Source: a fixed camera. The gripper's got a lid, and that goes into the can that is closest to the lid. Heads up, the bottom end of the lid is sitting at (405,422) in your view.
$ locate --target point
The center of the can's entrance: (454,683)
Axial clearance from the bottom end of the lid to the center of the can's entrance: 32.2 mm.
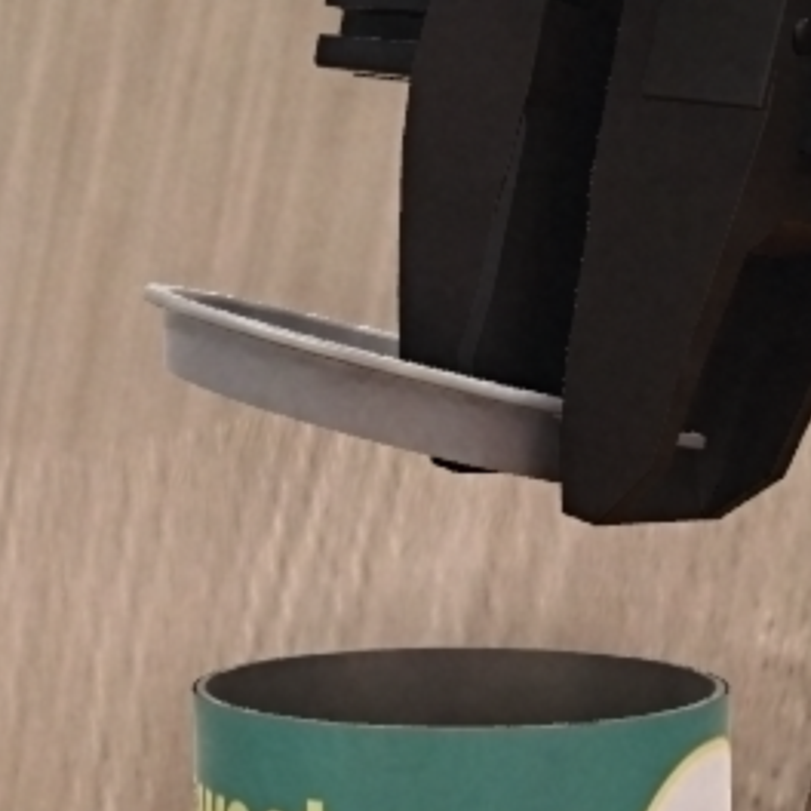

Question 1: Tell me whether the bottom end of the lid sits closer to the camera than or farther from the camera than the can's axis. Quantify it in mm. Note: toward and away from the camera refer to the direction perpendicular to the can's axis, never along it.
Hard to tell from this view: probably between 10 mm closer and 0 mm. A closer look or another angle would help.
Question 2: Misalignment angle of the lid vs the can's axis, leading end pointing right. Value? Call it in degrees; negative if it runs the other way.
-16
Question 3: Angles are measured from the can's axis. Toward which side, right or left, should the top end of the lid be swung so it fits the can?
left
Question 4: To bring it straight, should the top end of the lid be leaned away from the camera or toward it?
Lean it 5 degrees away from the camera.
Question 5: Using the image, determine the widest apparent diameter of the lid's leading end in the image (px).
506
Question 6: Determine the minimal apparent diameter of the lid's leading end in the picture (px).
47
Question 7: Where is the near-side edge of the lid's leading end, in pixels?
(393,447)
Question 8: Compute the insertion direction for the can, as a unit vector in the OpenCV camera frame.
[0.03, 1.00, 0.06]
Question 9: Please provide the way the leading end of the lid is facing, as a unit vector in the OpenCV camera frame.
[-0.24, 0.96, 0.18]
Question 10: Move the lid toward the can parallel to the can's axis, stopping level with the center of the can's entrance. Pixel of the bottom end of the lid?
(411,692)
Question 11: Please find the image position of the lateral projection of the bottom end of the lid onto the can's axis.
(449,421)
